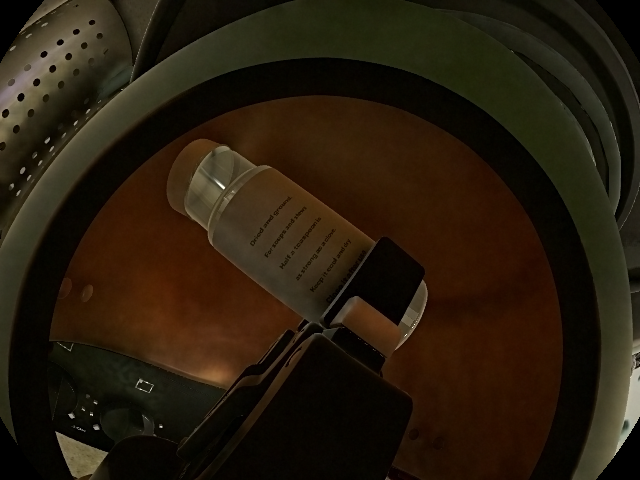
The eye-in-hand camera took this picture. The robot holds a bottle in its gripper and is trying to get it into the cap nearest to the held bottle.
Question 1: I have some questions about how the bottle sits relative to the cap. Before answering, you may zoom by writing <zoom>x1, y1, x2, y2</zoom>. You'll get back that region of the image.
<zoom>60, 10, 400, 350</zoom>
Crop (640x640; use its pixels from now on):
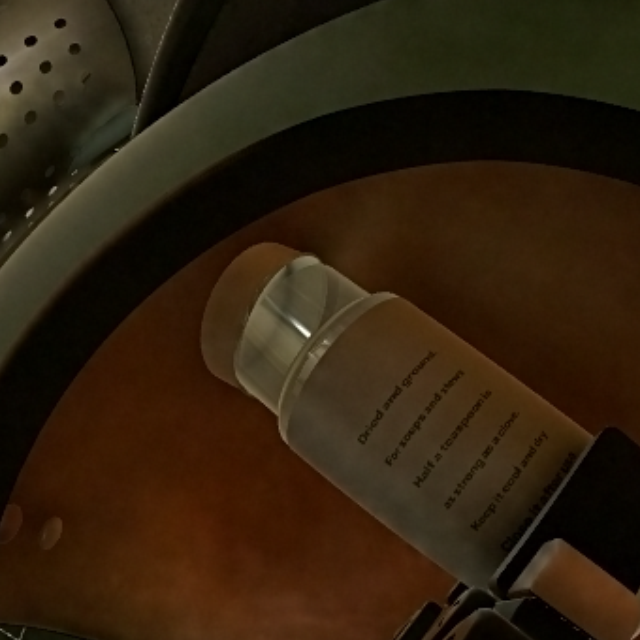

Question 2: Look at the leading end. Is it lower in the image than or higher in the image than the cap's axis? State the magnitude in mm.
Higher, 0.2 mm

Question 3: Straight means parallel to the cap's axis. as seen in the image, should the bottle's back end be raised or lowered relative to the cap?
it should be raised.

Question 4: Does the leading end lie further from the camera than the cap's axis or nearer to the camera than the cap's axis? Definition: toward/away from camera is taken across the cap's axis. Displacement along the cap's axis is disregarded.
Nearer

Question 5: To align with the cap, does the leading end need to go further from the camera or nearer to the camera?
Further

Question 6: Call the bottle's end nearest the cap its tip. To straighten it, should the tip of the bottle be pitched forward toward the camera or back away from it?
The tip should be pitched forward toward the camera.

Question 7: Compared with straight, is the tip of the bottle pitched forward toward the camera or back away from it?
The tip is pitched back away from the camera.

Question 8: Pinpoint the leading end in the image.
(289, 328)

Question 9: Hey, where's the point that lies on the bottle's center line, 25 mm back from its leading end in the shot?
(364, 386)

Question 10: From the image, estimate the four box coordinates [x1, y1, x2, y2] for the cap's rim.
[238, 255, 325, 396]

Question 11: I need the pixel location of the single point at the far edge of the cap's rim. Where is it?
(312, 339)

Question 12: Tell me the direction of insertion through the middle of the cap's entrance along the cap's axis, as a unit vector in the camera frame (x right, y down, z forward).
[-0.91, -0.41, 0.00]

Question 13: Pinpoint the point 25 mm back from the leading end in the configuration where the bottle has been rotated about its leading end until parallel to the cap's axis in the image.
(377, 367)

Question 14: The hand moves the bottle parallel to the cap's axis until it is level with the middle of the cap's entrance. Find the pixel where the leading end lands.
(274, 321)
